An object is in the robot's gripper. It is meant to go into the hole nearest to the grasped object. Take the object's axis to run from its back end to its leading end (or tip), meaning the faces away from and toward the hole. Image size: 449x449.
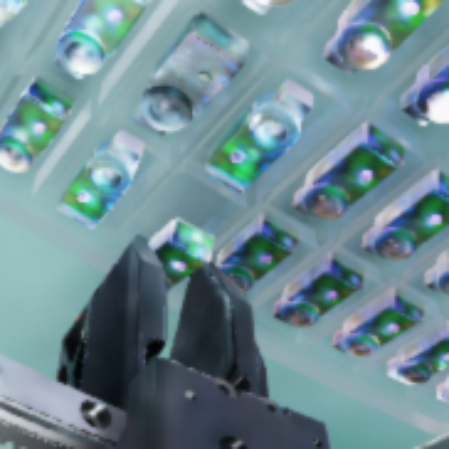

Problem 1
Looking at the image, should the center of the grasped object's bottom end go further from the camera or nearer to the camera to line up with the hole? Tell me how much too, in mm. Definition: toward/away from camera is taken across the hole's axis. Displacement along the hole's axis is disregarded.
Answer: nearer, 4 mm

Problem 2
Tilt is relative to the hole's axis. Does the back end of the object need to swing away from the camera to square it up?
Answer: No

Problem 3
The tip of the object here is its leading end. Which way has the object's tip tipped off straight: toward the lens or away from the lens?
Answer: Toward the lens, by 7°.
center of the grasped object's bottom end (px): x=167, y=250
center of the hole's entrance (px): x=174, y=228
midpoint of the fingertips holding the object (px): x=169, y=254
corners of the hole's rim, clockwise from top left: x=179, y=169, x=248, y=210, x=171, y=279, x=108, y=245
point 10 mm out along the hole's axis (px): x=167, y=256
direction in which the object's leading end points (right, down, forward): [0.15, -0.71, 0.68]
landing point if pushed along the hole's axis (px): x=171, y=237
